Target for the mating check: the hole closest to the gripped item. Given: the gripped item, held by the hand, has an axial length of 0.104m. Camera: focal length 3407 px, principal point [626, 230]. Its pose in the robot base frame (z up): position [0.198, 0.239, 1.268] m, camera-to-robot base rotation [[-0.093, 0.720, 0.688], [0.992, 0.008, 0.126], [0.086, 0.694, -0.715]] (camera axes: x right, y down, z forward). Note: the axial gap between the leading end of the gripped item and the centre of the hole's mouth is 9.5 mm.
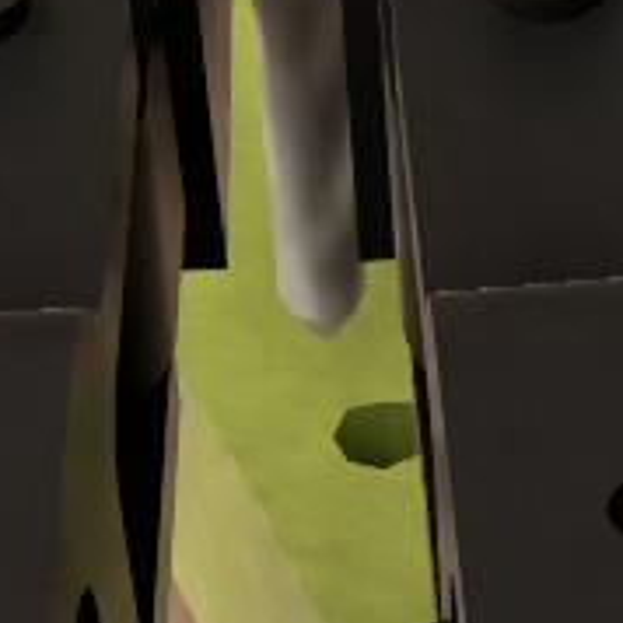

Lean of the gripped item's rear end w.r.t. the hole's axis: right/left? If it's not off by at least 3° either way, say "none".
Right
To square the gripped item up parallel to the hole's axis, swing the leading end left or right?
Right
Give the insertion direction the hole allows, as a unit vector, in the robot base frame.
[0.98, 0.17, 0.00]
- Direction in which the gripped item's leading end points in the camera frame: [-0.01, 0.72, 0.70]
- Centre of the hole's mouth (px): [383, 431]
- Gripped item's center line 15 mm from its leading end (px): [311, 141]
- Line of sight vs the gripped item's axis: 44.4°
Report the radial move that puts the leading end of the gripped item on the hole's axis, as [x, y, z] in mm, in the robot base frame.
[-0.4, 2.1, 0.1]
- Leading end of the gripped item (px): [326, 327]
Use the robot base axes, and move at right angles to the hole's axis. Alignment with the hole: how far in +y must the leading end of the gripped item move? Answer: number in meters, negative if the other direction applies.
0.0021
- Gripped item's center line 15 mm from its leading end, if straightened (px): [288, 143]
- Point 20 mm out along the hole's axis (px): [337, 198]
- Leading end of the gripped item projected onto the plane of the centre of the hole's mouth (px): [347, 434]
